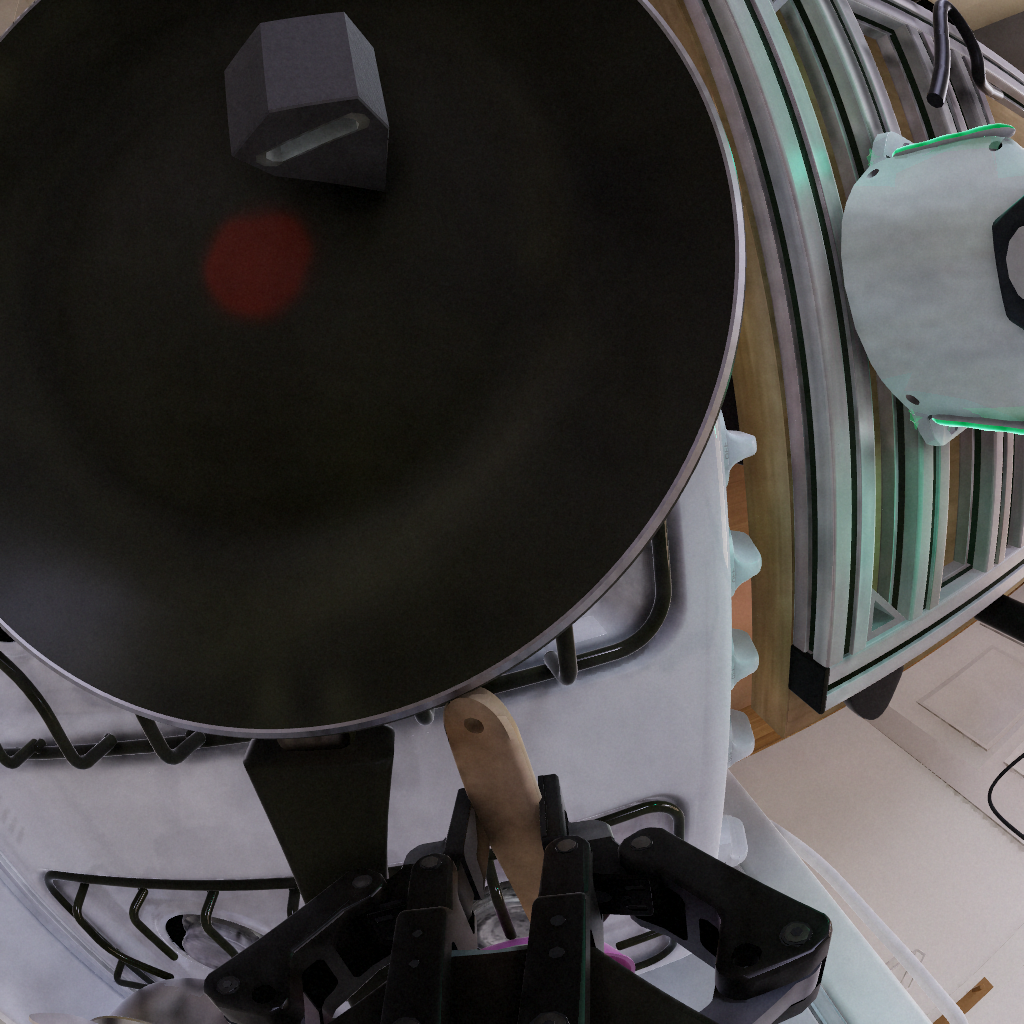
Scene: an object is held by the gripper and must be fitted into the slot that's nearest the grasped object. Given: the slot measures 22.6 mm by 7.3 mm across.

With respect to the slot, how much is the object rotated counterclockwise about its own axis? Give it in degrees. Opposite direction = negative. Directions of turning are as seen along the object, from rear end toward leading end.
10
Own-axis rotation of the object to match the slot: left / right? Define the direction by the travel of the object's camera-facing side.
Right
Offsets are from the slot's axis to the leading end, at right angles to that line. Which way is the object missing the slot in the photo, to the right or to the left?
It's missing it to the right.
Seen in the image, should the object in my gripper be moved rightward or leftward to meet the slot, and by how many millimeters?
Leftward, 5 mm
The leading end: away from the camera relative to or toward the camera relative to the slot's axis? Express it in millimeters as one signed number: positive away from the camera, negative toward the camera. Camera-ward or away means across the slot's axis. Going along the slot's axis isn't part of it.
6
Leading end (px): (467,691)
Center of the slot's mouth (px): (311,140)
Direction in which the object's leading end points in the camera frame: [-0.22, -0.94, -0.27]
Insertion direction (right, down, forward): [-0.21, -0.94, -0.27]
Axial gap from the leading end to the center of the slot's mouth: 141 mm
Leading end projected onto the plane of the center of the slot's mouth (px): (334,146)
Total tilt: 1 degree
